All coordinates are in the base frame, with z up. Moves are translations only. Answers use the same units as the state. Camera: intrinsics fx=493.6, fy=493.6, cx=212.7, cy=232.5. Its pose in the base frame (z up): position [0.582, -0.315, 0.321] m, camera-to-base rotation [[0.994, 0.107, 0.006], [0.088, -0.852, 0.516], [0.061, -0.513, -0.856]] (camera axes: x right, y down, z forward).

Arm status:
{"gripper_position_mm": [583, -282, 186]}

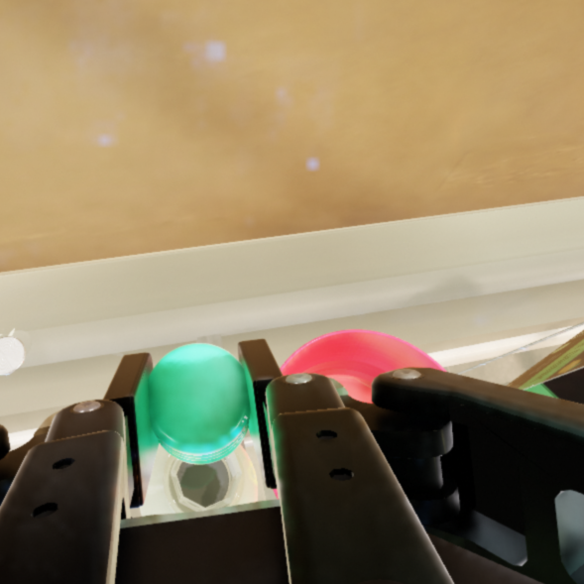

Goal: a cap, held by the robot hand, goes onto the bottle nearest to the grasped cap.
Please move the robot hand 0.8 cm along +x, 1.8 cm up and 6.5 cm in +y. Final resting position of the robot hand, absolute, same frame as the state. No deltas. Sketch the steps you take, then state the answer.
Now at [583, -282, 186]
Move by [8, 65, 18]
x: 583 + 8 = 591
y: -282 + 65 = -217
z: 186 + 18 = 204
Final answer: [591, -217, 204]
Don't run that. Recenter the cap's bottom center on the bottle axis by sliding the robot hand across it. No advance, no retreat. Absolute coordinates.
[587, -294, 186]
